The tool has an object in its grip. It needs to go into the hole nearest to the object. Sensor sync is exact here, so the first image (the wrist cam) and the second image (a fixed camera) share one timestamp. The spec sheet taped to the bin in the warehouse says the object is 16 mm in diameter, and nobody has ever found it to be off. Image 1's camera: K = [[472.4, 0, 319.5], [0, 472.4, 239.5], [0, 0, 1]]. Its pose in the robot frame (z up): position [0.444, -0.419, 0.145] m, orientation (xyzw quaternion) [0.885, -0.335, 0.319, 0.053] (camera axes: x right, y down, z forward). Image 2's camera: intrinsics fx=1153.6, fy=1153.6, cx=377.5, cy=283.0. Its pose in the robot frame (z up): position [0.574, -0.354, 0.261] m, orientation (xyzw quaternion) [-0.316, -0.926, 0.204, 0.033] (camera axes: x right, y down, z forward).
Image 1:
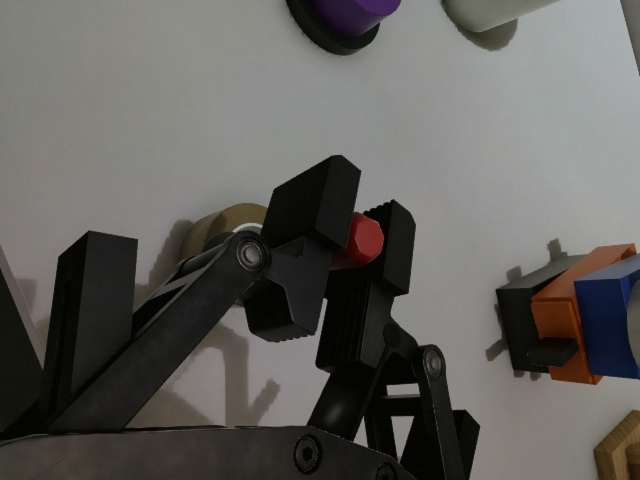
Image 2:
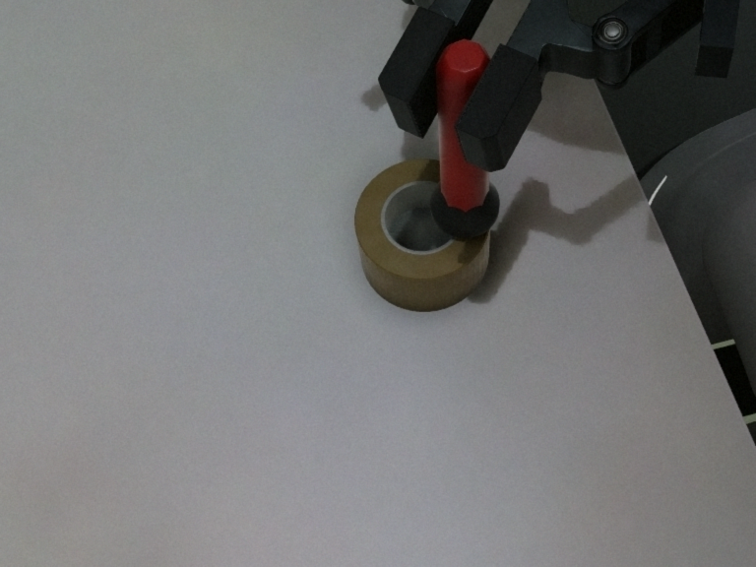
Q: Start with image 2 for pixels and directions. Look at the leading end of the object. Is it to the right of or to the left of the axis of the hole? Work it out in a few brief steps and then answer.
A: Leading end at (464, 207), hole at (422, 217)
Gap along the axis ≈ 1.6 mm
Pushed straight in, it lands at (464, 211)
Its miss has a component of 43.0 px to the right
Scale that way ≈ 4.28 px/mm
Offset = 43.0 / 4.28 = 10.0 mm
Answer: right
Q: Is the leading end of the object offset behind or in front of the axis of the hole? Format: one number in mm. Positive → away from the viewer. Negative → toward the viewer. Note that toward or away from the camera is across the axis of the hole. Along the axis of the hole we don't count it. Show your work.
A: Image 2: leading end at (464, 207), hole at (422, 217)
Image 1: leading end at (226, 260), hole at (253, 254)
Let g be the gap along the axis, d the offset away from image 2's camera, and s the offset to the right in image 2
s ≈ 10.1 mm
In image 2 it looks 1.4 mm out along the axis: 0.45 g + 0.89 d - 0.04 s = 1.4
In image 1 it looks -8.0 mm out along the axis: 0.49 g - 0.09 d - 0.87 s = -8.0
Solving: g = 1.8 mm, d = 1.1 mm
Answer: 1.1
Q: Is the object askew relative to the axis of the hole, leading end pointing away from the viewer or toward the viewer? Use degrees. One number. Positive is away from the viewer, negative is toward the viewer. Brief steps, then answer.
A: Leading end at (464, 207)
50 mm back along its center line: (464, 86)
If it were straight, that would be at (465, 89)
The difference has a component of 3.0 px away from the viewer
At about 4.39 px/mm, that's 3.0 / 4.39 = 0.7 mm
Its tail end leans asin(0.7 / 50) = 1° that way, so its leading end points toward the viewer
Answer: -1
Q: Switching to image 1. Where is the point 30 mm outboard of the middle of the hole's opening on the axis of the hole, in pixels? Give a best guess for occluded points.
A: (312, 243)
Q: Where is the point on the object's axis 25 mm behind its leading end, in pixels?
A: (271, 253)
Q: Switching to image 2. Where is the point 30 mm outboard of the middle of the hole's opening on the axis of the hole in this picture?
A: (417, 152)
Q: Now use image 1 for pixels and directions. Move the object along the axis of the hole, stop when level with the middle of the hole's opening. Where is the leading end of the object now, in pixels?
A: (223, 260)
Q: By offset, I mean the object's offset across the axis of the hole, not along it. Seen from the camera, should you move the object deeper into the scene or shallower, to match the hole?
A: Deeper
